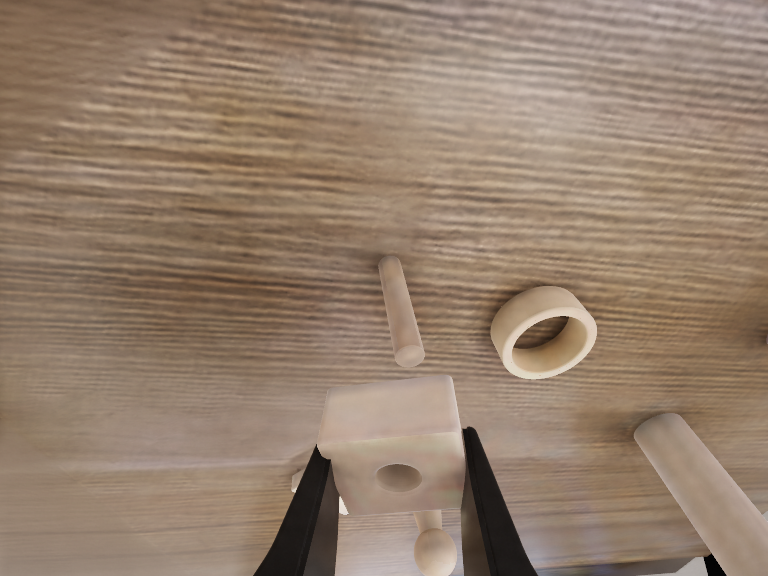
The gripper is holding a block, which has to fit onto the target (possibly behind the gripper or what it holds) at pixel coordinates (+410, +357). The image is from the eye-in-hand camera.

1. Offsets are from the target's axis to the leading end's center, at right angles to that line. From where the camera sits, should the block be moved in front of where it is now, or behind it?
in front

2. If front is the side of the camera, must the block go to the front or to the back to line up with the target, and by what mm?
To the front, 2.7 mm.

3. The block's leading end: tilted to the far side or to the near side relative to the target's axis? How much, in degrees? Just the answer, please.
4° to the far side

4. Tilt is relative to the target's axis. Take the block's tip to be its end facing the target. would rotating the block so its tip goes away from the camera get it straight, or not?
no

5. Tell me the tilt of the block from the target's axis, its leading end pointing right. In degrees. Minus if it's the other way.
8

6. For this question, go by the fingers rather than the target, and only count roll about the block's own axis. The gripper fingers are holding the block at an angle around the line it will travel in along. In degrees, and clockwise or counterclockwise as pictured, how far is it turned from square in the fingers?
10 degrees, counterclockwise

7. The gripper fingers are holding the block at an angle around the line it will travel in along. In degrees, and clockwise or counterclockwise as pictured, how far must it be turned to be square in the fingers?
10 degrees, clockwise

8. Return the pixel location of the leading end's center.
[398, 420]

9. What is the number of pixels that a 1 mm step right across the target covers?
3.5

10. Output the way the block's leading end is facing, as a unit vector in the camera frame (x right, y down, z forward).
[0.04, -0.54, 0.84]

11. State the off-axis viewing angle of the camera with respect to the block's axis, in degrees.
51

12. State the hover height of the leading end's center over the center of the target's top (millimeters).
17.9

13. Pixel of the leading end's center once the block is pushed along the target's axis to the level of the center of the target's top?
[390, 368]
